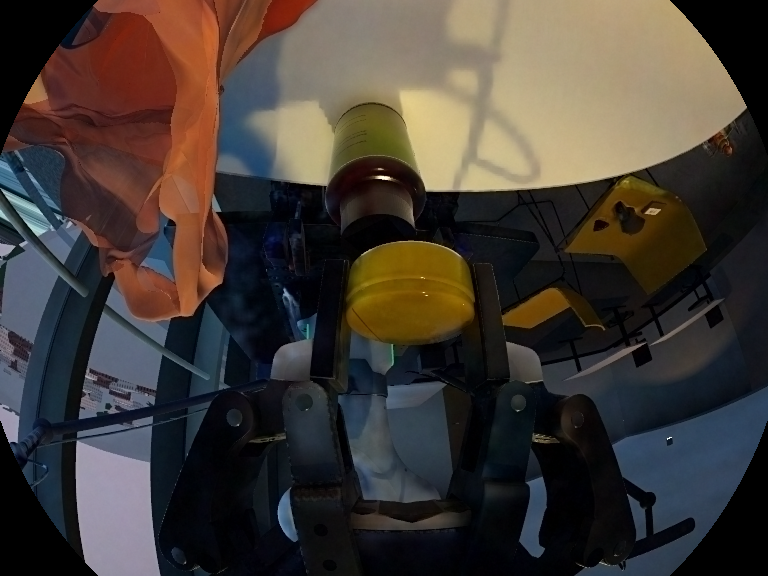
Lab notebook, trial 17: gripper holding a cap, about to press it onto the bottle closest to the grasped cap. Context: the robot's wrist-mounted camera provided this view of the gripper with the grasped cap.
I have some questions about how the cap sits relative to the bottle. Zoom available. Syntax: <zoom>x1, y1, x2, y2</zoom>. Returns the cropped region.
<zoom>330, 50, 640, 360</zoom>
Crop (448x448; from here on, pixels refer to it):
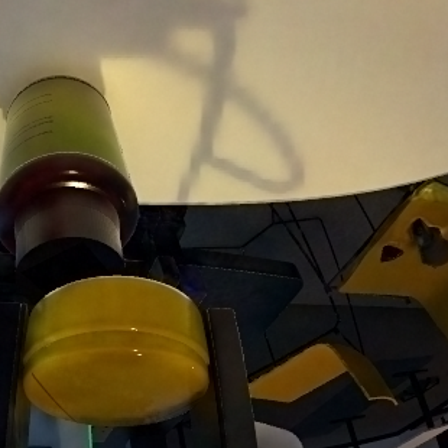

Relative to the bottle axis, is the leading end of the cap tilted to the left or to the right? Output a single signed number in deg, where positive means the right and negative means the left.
6

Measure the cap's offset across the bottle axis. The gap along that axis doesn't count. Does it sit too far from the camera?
No.
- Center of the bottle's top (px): (70, 277)
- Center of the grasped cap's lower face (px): (115, 332)
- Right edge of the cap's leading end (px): (201, 331)
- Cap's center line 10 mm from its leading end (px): (115, 371)
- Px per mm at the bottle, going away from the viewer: 2.2
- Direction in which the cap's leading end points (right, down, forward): [0.04, -0.86, 0.51]
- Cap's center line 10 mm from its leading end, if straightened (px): (120, 371)
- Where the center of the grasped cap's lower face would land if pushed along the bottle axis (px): (102, 245)
